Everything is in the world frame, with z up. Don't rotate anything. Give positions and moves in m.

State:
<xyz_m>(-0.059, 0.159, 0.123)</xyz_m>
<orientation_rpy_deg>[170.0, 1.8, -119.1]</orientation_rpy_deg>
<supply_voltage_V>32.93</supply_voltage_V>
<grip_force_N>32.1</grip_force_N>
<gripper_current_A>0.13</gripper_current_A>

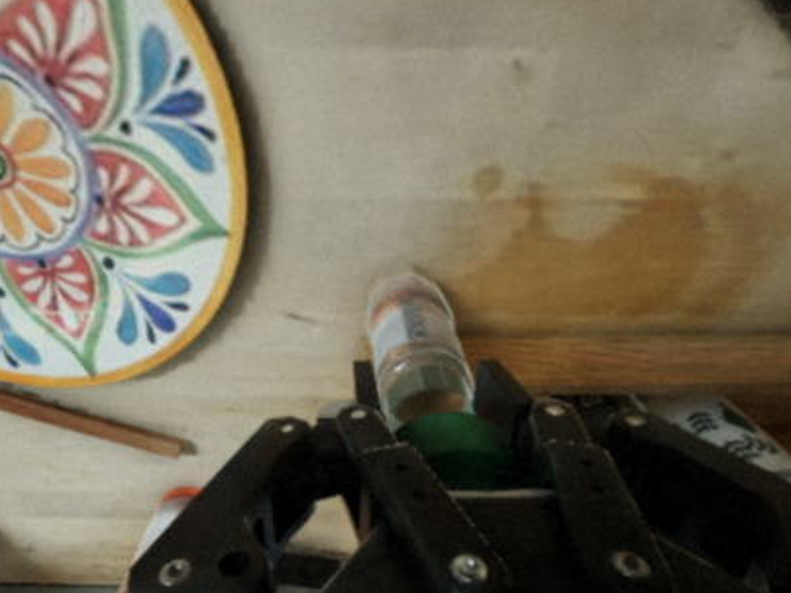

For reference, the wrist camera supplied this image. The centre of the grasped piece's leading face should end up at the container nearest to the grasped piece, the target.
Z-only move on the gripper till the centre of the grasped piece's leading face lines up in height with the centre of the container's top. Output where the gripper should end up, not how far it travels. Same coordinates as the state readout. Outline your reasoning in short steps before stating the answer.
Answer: Now at (-0.059, 0.159, 0.123)
Move by (0.000, 0.000, -0.033)
x: -0.059 + 0.000 = -0.059
y: 0.159 + 0.000 = 0.159
z: 0.123 - 0.033 = 0.090
=> (-0.059, 0.159, 0.090)
